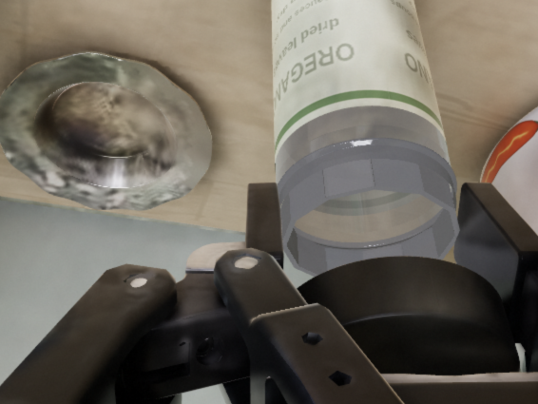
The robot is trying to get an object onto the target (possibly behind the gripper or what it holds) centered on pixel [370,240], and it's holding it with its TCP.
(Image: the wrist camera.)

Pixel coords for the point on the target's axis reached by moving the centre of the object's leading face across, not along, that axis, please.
[384, 340]
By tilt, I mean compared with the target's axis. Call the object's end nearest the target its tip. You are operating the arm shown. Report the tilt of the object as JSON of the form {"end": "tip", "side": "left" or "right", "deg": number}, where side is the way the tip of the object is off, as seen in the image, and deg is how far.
{"end": "tip", "side": "left", "deg": 2}
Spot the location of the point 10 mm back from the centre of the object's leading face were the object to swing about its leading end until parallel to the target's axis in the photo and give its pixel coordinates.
[392, 373]
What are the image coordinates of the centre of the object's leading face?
[385, 329]
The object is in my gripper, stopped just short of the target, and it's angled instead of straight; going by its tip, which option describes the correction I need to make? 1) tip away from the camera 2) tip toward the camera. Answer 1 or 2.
2
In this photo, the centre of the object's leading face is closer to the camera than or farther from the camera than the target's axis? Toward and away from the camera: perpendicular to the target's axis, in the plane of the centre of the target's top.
Closer
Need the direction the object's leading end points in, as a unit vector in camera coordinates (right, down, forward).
[-0.02, -0.68, 0.73]
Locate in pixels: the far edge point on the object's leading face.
[394, 386]
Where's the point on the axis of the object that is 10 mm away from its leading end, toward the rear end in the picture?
[393, 370]
